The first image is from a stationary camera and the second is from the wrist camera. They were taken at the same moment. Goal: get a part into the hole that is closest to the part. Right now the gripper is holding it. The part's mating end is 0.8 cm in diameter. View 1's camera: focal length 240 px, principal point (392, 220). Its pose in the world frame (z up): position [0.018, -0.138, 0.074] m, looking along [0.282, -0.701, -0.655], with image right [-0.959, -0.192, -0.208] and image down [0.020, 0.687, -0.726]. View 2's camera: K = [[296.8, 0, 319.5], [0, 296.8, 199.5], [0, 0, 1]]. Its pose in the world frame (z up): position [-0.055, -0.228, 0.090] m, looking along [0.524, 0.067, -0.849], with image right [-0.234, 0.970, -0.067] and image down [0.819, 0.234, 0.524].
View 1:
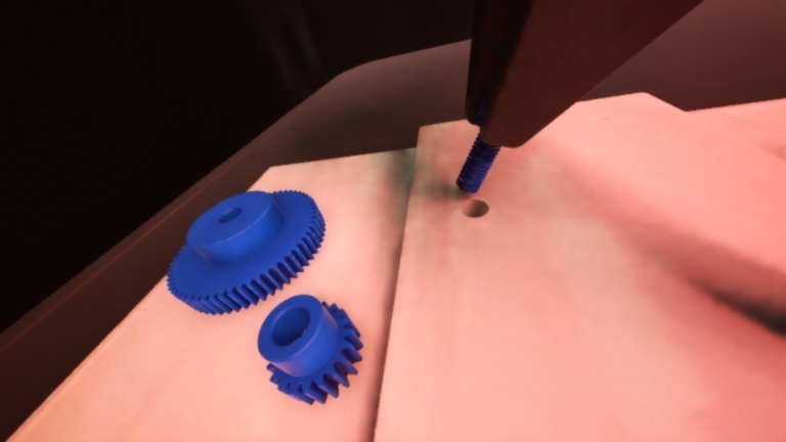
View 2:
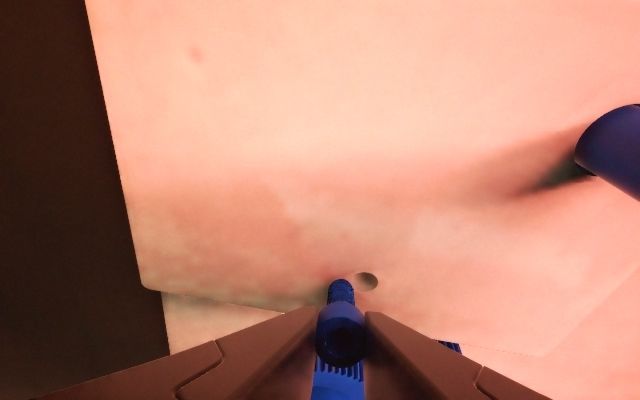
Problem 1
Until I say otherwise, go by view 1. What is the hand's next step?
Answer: Swing the part's back end 24 degrees left and 8 degrees to the near side, pivoting on its leading end. Move the part 2.4 mm right and 7.0 mm to the near side. Then slide it straight in.
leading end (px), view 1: (466, 186)
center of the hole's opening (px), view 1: (473, 208)
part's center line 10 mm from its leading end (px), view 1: (479, 160)
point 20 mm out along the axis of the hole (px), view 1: (474, 152)
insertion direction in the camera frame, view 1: [0.21, 0.73, 0.66]
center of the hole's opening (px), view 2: (363, 282)
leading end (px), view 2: (341, 291)
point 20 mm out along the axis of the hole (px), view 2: (368, 339)
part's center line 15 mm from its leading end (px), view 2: (340, 314)
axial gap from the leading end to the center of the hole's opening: 3.6 mm
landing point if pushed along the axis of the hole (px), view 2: (341, 282)
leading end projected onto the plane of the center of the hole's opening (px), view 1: (466, 195)
